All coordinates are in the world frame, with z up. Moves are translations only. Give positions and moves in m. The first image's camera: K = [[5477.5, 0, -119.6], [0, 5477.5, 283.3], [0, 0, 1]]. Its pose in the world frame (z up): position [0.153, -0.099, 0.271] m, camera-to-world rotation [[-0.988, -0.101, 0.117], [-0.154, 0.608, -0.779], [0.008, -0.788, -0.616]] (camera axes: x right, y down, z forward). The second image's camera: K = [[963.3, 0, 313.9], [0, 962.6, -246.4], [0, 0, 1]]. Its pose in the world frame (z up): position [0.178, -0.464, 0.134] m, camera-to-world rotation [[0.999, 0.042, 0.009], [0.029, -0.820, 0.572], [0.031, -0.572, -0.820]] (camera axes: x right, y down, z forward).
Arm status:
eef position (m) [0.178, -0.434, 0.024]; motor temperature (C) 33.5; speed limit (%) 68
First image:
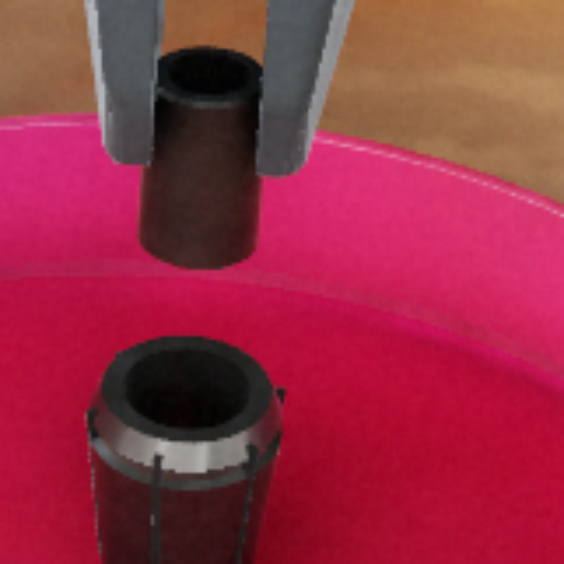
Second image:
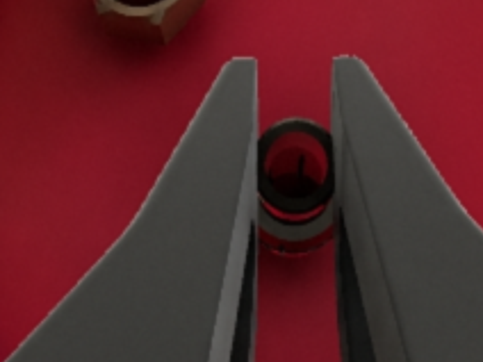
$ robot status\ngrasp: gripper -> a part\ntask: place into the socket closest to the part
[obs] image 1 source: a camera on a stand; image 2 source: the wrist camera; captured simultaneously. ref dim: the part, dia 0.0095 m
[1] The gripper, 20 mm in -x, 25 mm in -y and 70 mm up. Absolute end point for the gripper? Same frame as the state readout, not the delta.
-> [0.158, -0.459, 0.094]

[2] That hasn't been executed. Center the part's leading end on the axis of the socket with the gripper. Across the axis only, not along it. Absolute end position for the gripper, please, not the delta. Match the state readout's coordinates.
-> [0.178, -0.432, 0.024]
